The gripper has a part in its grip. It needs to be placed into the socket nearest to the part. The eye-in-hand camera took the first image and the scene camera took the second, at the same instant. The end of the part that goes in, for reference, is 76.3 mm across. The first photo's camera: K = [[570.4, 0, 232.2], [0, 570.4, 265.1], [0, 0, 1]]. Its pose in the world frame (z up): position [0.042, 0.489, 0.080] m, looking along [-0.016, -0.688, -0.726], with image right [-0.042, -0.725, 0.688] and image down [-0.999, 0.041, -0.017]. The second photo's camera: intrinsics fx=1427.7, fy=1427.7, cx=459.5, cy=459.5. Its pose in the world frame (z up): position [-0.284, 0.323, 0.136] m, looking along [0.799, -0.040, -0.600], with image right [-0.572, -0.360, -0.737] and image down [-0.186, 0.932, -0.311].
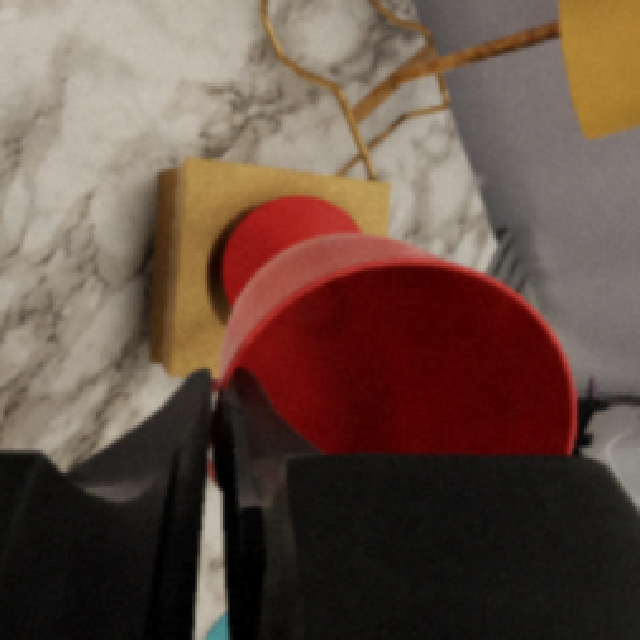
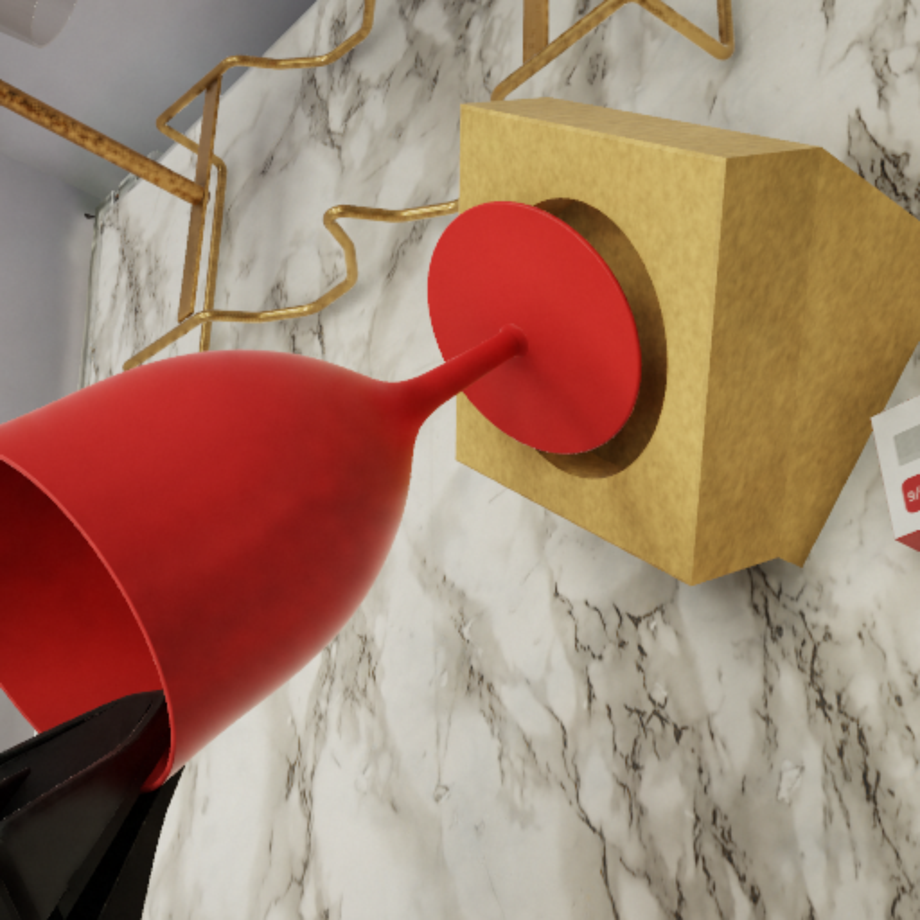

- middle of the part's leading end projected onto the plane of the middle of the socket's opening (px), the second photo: (561, 324)
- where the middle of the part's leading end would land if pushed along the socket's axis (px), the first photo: (288, 269)
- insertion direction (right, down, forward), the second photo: [0.82, -0.20, 0.54]
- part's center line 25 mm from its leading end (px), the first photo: (303, 282)
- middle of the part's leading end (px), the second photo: (531, 330)
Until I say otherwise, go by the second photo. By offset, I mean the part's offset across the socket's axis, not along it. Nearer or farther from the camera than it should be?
farther
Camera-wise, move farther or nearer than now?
Nearer
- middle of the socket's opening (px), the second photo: (570, 340)
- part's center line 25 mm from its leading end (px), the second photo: (474, 364)
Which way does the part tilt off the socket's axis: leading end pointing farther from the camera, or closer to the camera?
farther
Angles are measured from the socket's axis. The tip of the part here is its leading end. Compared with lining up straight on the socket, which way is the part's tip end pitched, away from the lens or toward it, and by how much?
Away from the lens, 9°
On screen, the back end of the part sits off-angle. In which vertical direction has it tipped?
Down
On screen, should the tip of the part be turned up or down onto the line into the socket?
down
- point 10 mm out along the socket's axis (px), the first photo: (287, 277)
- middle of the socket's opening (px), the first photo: (281, 276)
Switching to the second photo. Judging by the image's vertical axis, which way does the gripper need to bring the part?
Down
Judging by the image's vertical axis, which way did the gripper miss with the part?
Up
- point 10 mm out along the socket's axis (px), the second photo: (542, 346)
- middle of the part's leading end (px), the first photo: (296, 269)
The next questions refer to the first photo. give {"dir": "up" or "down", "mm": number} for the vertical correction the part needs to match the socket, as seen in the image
{"dir": "down", "mm": 4.1}
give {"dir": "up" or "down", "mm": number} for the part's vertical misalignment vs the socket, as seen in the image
{"dir": "up", "mm": 4.1}
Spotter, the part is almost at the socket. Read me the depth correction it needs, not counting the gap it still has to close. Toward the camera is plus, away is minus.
+3.9 mm
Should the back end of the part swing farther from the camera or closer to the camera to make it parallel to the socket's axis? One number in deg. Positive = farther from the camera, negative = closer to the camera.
11
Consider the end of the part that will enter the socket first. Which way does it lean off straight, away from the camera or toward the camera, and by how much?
Away from the camera, 11°
